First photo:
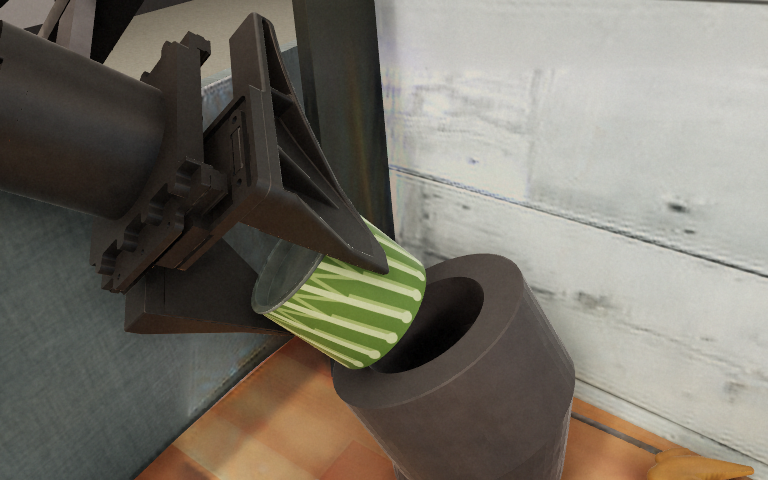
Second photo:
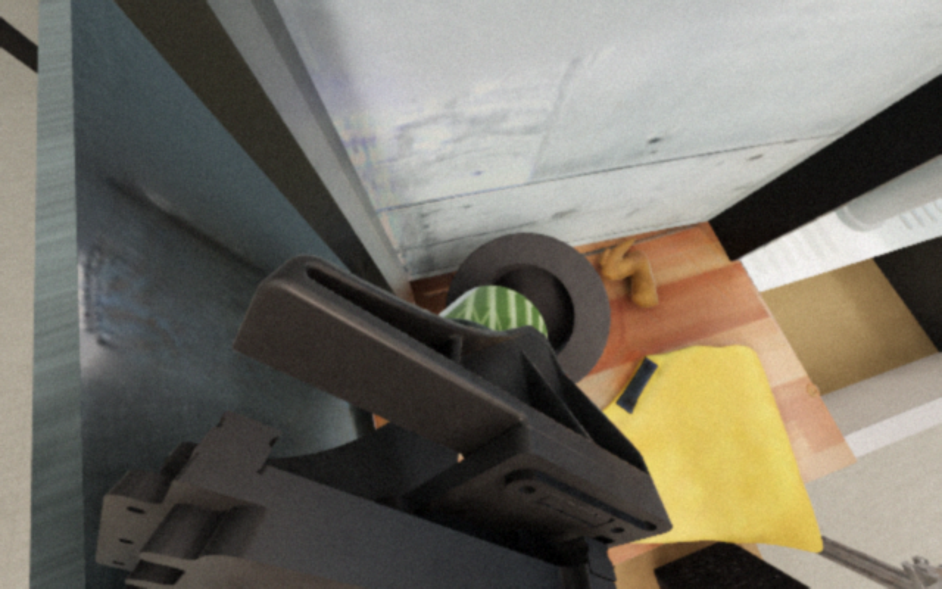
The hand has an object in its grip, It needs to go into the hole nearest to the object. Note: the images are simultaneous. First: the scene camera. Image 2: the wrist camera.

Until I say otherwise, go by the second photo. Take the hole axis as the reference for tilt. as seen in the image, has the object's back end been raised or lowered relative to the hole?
it's been lowered.

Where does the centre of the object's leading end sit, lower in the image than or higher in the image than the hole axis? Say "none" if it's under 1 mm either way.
lower

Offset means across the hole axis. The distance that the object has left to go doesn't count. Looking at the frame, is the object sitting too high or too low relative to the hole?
Too low
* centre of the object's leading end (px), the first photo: [380, 311]
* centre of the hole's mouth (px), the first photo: [422, 322]
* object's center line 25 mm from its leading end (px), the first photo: [344, 285]
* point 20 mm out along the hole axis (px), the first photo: [401, 292]
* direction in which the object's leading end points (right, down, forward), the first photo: [0.72, 0.56, 0.40]
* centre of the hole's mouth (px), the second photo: [519, 315]
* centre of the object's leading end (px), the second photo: [495, 334]
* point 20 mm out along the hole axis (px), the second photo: [512, 318]
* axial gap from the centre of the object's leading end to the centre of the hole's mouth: 14.0 mm
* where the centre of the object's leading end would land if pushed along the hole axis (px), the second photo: [500, 331]
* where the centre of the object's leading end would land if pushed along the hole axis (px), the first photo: [395, 331]

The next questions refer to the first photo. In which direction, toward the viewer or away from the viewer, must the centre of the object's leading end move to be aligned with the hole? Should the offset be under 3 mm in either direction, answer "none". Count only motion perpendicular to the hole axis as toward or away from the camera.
toward
